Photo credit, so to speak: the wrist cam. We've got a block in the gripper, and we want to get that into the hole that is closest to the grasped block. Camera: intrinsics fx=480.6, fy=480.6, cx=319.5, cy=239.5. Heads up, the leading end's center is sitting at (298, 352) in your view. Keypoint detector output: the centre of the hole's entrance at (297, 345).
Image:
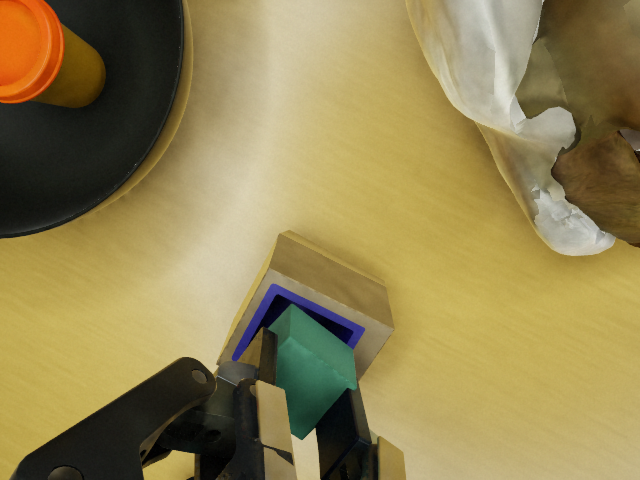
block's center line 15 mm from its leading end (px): (298, 374)
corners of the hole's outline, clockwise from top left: (276, 293), (356, 332), (316, 392), (240, 357)
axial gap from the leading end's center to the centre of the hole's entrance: 3 mm
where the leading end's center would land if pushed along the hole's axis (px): (298, 348)
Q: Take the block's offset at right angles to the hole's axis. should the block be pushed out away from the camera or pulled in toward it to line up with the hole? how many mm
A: pulled in toward the camera, 2 mm
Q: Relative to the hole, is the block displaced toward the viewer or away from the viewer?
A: Away from the viewer
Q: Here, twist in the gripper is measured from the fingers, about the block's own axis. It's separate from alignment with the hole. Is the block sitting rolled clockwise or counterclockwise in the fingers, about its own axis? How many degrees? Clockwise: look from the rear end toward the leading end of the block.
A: 8 degrees clockwise
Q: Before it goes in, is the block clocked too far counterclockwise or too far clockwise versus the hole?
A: clockwise
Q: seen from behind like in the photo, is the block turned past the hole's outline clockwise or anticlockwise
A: clockwise
